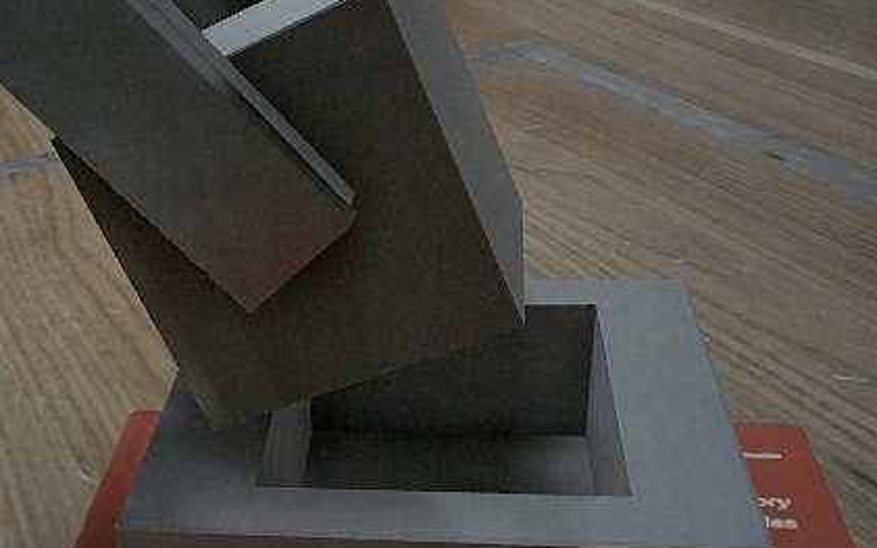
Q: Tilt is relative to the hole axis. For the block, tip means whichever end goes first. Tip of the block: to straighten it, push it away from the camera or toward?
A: Away
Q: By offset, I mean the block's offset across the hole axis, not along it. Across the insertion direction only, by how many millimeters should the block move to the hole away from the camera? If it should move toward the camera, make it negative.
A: -5 mm
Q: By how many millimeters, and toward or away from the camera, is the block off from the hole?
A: 5 mm away from the camera.
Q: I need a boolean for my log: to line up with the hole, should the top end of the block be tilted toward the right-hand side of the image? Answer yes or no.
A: yes
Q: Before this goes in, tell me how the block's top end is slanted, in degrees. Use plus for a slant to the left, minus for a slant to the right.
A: +21°
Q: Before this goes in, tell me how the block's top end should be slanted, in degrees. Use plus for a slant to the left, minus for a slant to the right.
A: -21°
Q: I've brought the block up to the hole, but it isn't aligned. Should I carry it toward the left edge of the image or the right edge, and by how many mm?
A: The right edge, 11 mm
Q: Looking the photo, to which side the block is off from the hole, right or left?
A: Left
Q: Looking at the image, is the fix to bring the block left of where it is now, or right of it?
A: The fix is to bring it right.
